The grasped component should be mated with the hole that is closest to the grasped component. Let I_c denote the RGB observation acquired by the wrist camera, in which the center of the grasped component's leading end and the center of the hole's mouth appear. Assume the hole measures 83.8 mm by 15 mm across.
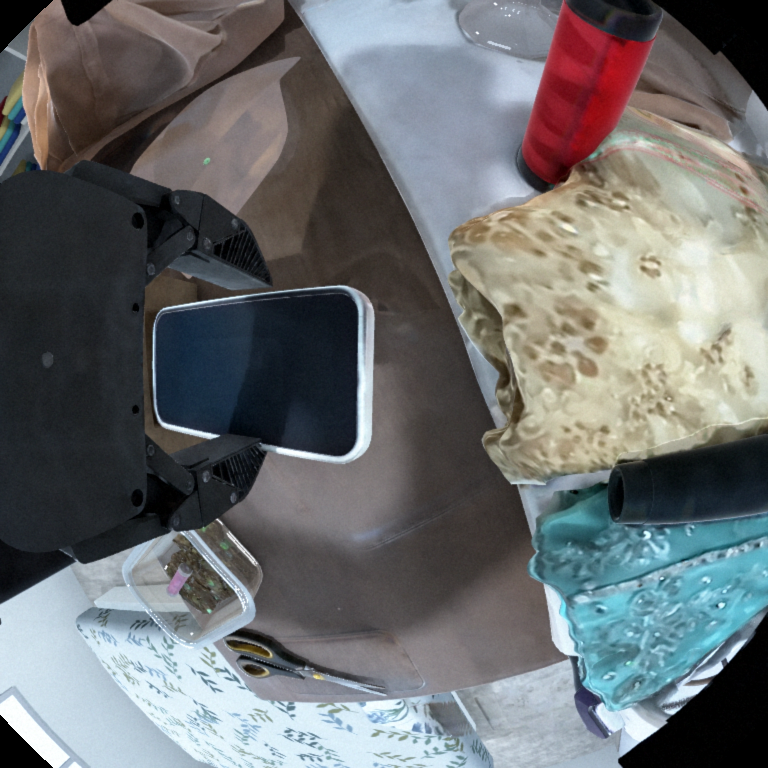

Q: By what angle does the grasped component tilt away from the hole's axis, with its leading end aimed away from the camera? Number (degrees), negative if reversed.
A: +11
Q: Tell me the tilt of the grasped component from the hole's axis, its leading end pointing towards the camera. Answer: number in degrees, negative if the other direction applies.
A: -11
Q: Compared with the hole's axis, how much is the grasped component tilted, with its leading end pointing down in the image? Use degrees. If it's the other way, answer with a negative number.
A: -5
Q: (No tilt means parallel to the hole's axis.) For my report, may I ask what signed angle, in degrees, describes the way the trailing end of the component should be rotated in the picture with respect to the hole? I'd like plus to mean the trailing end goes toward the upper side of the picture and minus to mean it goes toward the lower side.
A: +5°
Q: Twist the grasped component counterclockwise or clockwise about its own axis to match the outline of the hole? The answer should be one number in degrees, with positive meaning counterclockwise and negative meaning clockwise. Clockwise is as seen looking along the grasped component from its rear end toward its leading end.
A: +1
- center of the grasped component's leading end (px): x=158, y=367
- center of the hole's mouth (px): x=154, y=367
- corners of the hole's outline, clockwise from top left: x=144, y=307, x=159, y=309, x=168, y=424, x=154, y=428
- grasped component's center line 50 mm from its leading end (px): x=201, y=369
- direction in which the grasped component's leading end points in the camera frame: [-0.94, -0.05, 0.34]
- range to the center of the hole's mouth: 26.3 cm
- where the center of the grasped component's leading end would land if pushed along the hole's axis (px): x=154, y=368
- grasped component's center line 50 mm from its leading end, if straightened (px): x=211, y=360
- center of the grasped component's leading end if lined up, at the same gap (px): x=158, y=367
